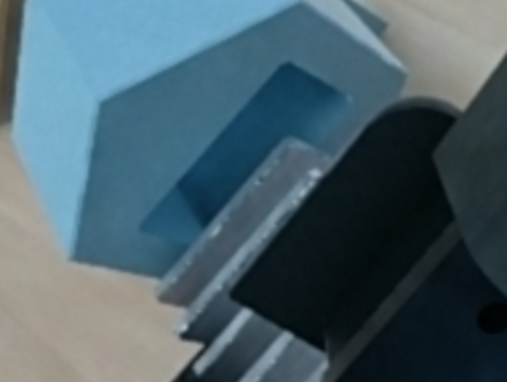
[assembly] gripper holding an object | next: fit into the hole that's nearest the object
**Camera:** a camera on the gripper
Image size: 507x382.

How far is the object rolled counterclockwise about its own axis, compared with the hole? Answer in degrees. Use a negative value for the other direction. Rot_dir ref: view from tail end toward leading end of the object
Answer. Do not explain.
-0.3

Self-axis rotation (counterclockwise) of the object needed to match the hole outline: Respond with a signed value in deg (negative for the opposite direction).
0.3

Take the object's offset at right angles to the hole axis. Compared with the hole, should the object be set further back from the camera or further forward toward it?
Further forward

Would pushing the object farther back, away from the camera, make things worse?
Yes

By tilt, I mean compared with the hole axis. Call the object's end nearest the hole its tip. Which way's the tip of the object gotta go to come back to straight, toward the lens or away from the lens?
Toward
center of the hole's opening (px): (249, 163)
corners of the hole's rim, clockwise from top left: (285, 58), (357, 101), (219, 252), (134, 230)
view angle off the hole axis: 51.0 degrees
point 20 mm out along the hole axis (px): (298, 235)
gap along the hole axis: 3.5 mm
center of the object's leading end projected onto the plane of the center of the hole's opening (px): (247, 216)
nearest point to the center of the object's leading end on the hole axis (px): (257, 175)
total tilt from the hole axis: 2.8 degrees
